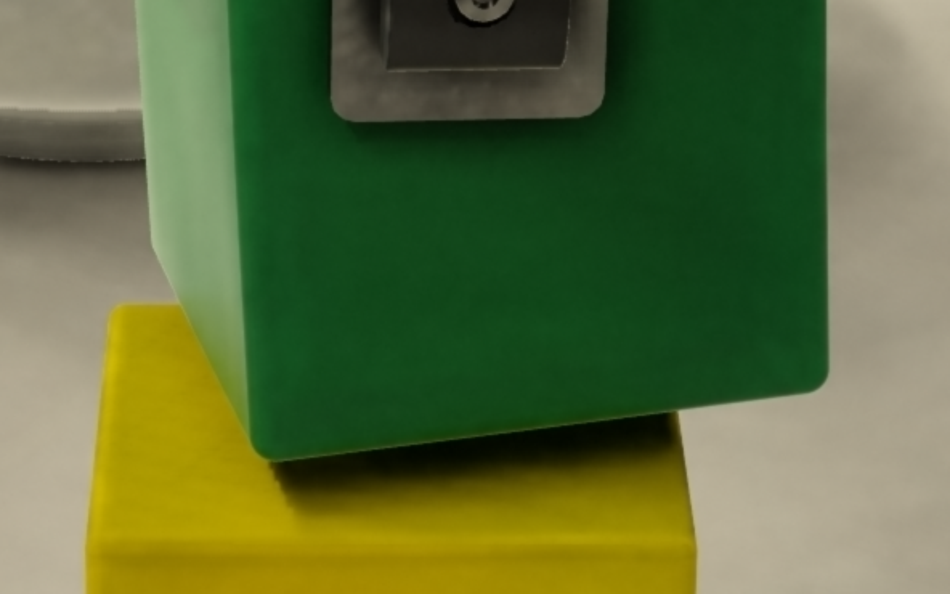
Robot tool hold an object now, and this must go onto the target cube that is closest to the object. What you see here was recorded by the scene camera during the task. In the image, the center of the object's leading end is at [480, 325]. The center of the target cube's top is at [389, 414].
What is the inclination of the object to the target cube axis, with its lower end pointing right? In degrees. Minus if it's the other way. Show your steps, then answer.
Lower end at [480, 325]
10 mm back along its center line: [476, 217]
If it were straight, that would be at [481, 218]
The difference has a component of 5.7 px left
At about 11.73 px/mm, that's 5.7 / 11.73 = 0.5 mm
Its back end leans asin(0.5 / 10) = 3° that way, so its lower end points right
=> +3

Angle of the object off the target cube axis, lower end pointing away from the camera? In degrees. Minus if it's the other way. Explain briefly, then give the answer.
If it were straight, the object would be seen about 67° from end-on
It's seen about 67° from end-on
Its back end leans 67 - 67 = 0°
=> 0

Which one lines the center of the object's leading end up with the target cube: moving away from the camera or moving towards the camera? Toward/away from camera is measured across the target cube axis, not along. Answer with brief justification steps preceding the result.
Lower end at [480, 325], target cube at [389, 414]
Gap along the axis ≈ 4.8 mm
Pushed straight on, it lands at [479, 377]
Its miss has a component of 37.7 px away from the camera
Scale that way ≈ 4.79 px/mm
Offset = 37.7 / 4.79 = 7.9 mm
=> towards

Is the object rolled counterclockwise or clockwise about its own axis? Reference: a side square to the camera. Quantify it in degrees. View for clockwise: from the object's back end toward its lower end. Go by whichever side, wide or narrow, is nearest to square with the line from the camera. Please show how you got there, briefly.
Across its lower end, its midline runs from [200, 360] to [753, 291]
Square to the camera, that would run from [196, 336] to [763, 315]
So it's rolled about 13° counterclockwise
=> counterclockwise, 13 deg

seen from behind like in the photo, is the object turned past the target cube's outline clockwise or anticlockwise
anticlockwise

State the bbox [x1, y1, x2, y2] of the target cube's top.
[80, 298, 700, 541]

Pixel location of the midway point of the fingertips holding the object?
[435, 20]

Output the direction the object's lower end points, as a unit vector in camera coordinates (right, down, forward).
[0.03, 0.94, 0.35]

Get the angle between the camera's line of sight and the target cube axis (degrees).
66 deg

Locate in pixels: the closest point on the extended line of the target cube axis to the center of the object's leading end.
[390, 361]

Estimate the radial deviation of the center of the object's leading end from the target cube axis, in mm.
11.0 mm
